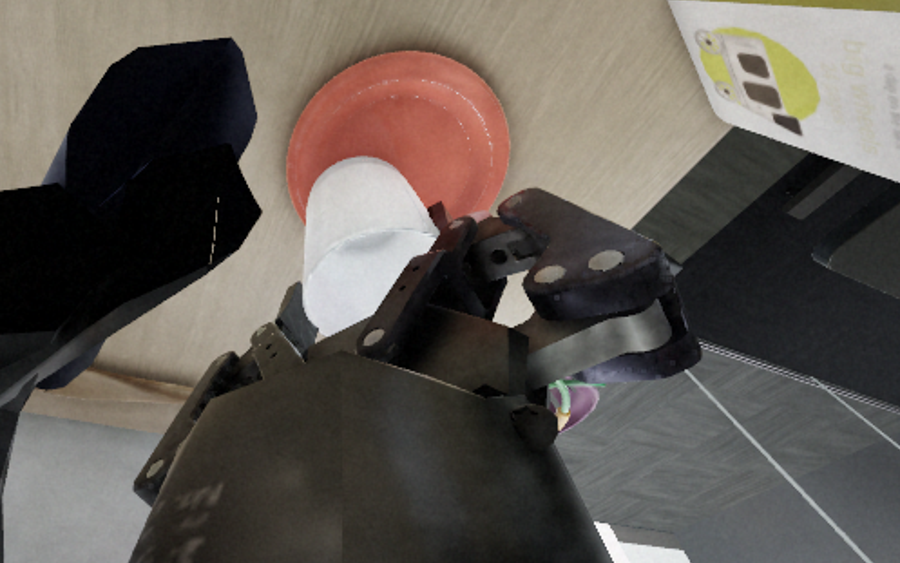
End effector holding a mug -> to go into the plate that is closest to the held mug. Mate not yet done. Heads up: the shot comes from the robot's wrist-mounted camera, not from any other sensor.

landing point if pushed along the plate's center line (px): (357, 202)
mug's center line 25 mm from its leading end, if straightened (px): (362, 225)
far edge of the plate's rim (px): (418, 249)
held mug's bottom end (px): (358, 205)
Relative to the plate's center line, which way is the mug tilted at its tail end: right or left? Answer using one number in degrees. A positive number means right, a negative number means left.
+1
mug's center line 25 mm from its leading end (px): (363, 226)
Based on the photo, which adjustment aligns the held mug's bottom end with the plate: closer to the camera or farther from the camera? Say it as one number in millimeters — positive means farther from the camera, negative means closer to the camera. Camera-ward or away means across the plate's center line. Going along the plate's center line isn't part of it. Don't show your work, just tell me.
-6.4
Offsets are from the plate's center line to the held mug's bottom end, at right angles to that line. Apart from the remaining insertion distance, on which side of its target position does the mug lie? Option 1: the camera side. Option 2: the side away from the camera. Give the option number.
2
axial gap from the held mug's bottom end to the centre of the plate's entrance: 3.6 mm
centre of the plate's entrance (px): (399, 178)
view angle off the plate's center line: 27 degrees
